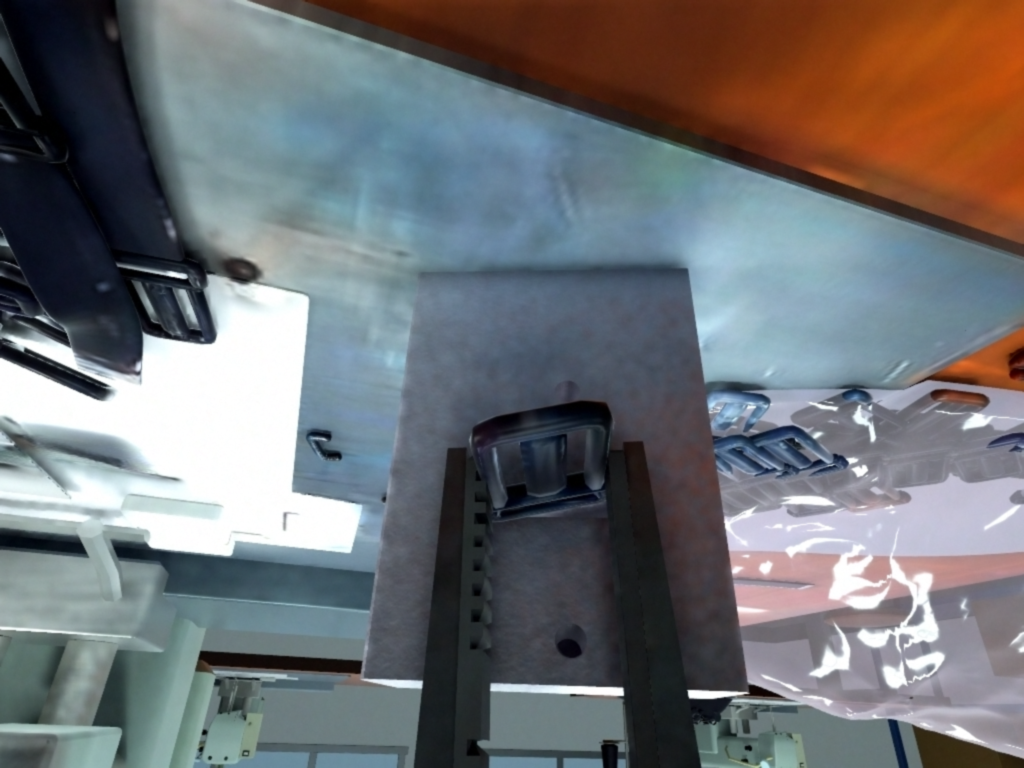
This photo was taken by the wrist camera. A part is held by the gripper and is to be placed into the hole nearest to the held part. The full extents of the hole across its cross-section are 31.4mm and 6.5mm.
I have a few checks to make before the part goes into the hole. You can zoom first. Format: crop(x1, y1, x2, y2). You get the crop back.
crop(390, 330, 700, 640)
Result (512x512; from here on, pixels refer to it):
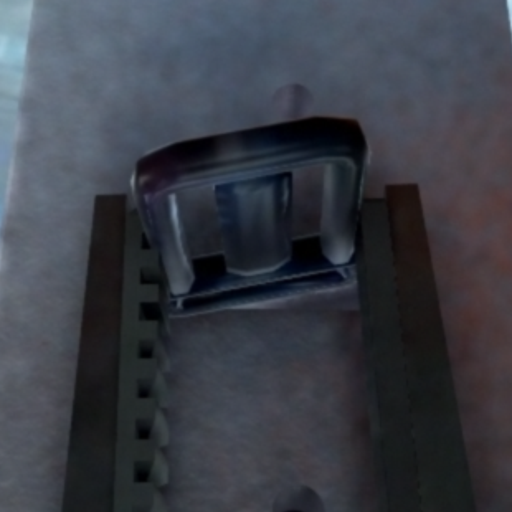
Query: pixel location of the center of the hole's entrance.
(295, 285)
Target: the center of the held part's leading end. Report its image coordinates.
(260, 291)
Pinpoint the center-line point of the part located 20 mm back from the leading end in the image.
(255, 234)
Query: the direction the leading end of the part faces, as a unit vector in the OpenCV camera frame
[0.08, 0.50, 0.86]
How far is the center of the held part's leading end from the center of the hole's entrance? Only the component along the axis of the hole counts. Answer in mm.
4 mm
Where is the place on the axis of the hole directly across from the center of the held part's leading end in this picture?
(296, 277)
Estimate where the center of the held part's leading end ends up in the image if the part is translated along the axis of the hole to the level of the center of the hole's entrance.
(260, 299)
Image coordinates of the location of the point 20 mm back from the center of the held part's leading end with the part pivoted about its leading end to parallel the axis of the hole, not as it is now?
(258, 236)
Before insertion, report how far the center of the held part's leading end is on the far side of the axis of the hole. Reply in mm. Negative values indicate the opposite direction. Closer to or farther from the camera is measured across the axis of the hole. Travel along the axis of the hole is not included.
-2
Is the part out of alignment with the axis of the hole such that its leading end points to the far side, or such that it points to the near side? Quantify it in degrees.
near side, 1°
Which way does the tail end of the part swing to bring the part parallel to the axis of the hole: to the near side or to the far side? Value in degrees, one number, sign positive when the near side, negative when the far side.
1
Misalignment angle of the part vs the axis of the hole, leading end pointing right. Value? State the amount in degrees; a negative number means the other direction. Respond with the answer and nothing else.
1
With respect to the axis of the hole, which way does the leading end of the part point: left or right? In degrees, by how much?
right, 1°
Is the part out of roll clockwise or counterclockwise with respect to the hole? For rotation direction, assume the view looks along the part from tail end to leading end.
counterclockwise
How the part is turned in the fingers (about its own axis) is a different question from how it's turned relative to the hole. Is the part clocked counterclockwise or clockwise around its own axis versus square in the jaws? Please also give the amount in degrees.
counterclockwise, 9°
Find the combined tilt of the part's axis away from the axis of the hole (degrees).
1°
